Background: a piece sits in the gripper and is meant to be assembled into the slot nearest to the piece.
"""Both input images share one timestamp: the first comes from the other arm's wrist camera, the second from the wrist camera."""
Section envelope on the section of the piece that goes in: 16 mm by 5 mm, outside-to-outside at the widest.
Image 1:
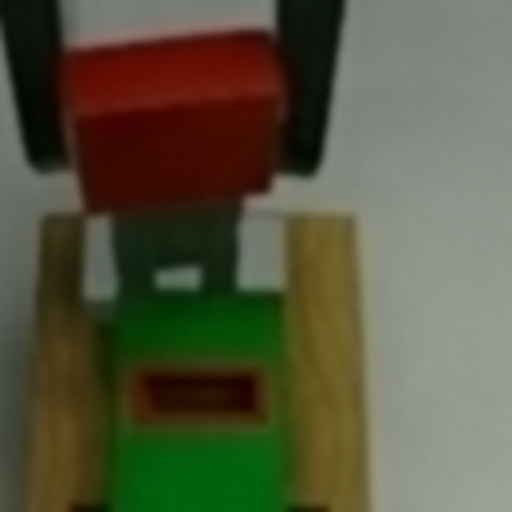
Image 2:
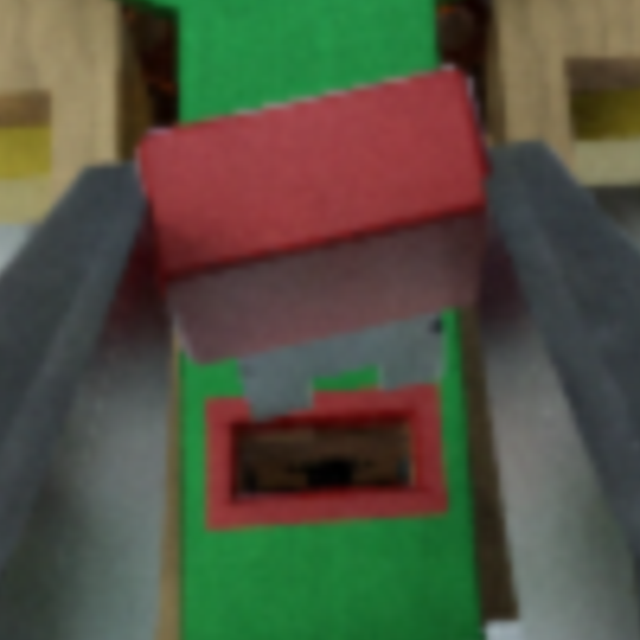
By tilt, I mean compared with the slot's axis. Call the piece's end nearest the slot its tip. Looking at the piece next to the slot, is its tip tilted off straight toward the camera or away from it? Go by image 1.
Its tip is tilted off away from the camera.
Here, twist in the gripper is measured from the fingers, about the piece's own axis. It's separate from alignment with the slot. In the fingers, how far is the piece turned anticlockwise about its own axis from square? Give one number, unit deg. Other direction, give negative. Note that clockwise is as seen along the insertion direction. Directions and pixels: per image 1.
10
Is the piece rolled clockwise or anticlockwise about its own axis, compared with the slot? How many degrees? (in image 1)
9° anticlockwise
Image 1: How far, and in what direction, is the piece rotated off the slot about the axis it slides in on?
9 degrees counterclockwise
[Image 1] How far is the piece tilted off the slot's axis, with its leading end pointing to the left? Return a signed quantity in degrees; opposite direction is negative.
0
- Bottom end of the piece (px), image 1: (177, 296)
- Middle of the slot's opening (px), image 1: (198, 394)
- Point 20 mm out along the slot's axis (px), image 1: (198, 337)
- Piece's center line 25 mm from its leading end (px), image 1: (174, 202)
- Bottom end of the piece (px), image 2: (345, 382)
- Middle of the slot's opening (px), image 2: (324, 455)
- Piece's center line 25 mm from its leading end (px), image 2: (332, 294)
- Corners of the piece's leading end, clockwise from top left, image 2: (257, 381), (424, 342), (433, 383), (264, 422)
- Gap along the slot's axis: 3.2 cm
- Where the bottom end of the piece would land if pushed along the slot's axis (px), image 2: (353, 453)
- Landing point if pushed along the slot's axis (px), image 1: (181, 394)
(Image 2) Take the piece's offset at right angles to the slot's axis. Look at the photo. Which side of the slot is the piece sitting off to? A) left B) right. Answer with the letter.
B
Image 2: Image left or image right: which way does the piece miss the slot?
Image right
